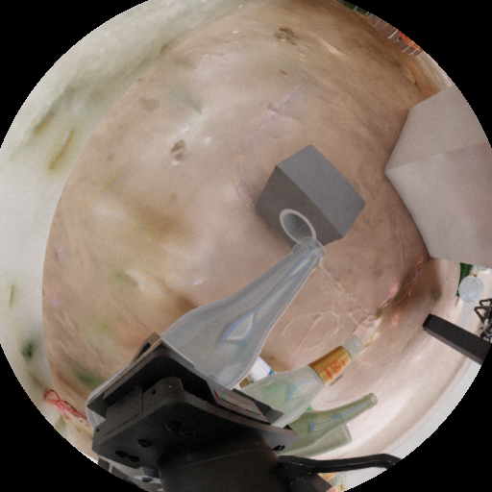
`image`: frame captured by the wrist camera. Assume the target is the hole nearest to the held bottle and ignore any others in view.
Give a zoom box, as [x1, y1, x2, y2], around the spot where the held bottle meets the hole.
[230, 170, 400, 340]
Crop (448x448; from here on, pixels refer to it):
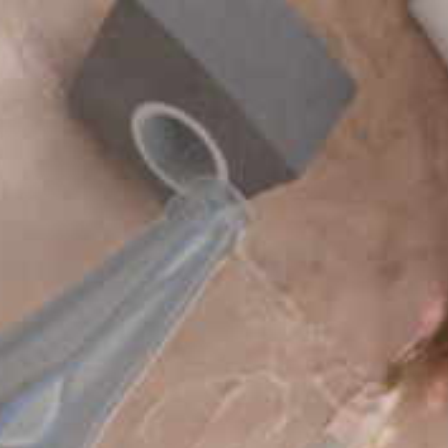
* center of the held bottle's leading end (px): [223, 202]
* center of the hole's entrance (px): [177, 153]
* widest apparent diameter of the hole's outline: 98 px
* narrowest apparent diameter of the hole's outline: 52 px
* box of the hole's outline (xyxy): [140, 113, 218, 192]
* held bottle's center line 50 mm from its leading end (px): [132, 301]
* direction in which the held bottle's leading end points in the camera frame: [0.72, -0.63, 0.29]
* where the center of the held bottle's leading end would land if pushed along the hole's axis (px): [223, 202]
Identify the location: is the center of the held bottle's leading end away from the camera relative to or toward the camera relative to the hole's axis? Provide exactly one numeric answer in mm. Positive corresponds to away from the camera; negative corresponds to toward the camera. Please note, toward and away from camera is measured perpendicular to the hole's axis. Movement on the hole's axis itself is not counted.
2.2
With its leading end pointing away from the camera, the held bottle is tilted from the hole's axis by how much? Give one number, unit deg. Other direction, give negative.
-0.2
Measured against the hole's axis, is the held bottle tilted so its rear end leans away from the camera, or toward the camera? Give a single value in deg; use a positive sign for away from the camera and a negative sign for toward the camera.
0.2
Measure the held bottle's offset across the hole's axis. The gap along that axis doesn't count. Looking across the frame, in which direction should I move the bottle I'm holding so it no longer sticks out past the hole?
To the left.
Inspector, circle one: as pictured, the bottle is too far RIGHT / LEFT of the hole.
Right
